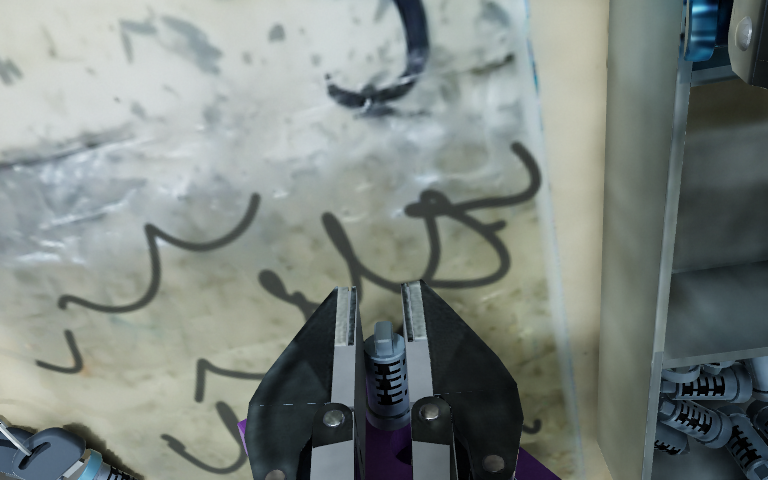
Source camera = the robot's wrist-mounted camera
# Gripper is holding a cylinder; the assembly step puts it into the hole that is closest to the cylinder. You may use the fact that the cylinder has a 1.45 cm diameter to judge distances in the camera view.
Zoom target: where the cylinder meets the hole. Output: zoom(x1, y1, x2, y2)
zoom(280, 250, 510, 480)
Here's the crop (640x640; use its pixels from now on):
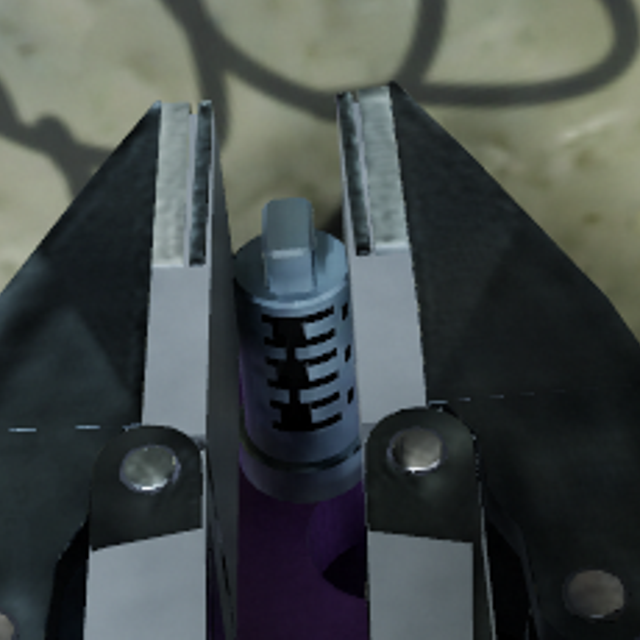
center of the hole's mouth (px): (386, 533)
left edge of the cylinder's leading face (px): (239, 458)
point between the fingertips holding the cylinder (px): (286, 220)
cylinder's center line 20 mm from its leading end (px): (294, 309)
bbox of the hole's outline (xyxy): [306, 471, 467, 601]
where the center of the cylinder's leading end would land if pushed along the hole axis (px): (313, 506)
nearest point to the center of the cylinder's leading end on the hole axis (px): (381, 478)
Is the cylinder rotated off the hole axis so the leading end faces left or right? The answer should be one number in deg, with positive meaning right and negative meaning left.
-1
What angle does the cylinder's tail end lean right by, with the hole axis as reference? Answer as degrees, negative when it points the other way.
1
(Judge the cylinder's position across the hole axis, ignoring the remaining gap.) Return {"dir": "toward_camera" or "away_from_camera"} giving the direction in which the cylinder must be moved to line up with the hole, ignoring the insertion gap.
{"dir": "toward_camera"}
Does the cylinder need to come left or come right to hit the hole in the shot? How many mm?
Right, 7.6 mm
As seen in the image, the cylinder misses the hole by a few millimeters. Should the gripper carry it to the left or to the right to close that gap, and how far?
To the right, 7.6 mm
